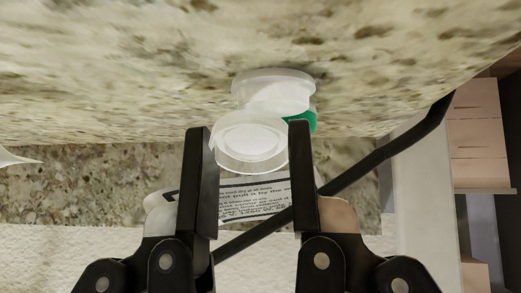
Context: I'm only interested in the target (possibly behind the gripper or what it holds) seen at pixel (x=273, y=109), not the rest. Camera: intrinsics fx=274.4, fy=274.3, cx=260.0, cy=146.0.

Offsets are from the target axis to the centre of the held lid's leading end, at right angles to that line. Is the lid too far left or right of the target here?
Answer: left

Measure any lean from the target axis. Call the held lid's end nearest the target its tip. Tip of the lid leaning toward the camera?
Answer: No

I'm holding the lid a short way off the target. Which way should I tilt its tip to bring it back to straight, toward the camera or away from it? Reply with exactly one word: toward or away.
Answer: toward

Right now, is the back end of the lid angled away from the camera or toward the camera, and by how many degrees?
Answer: Toward the camera, 28 degrees

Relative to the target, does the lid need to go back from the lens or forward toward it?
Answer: Forward toward the lens, 3.5 mm.
